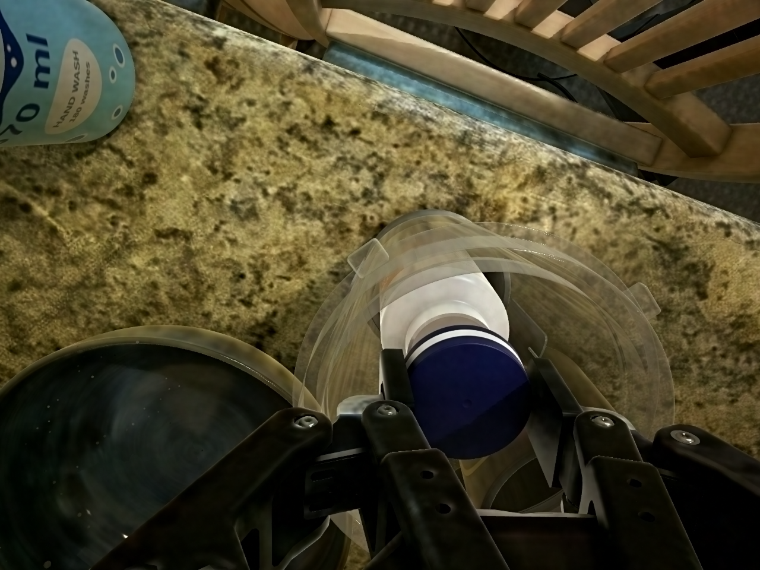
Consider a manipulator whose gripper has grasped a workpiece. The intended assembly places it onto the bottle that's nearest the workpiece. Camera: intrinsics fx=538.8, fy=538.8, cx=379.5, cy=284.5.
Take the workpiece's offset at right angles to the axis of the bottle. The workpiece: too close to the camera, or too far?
Too far
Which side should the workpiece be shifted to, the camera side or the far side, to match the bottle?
The camera side, 1.7 mm.
